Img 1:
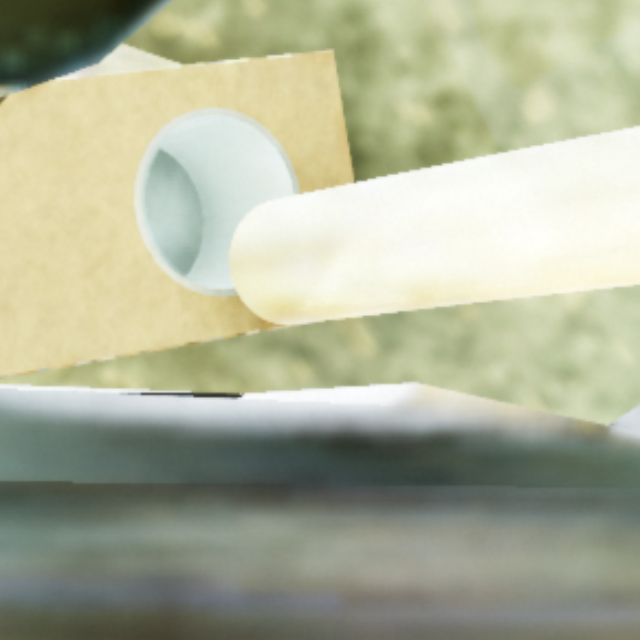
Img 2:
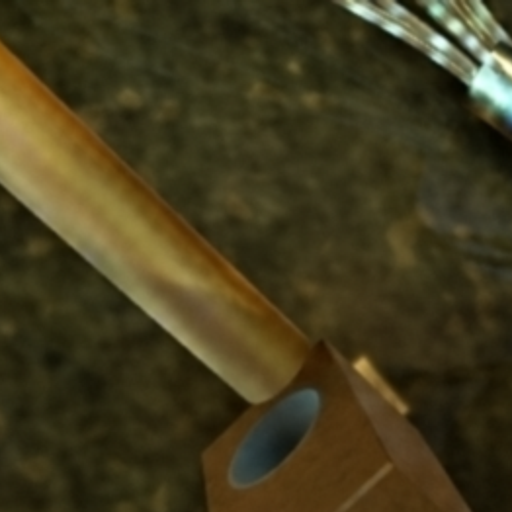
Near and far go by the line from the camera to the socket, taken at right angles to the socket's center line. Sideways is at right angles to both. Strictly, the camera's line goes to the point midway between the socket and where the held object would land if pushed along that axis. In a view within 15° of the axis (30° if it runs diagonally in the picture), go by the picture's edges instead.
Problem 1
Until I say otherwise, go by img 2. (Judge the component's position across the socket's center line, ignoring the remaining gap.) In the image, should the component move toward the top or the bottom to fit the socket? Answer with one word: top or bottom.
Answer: bottom
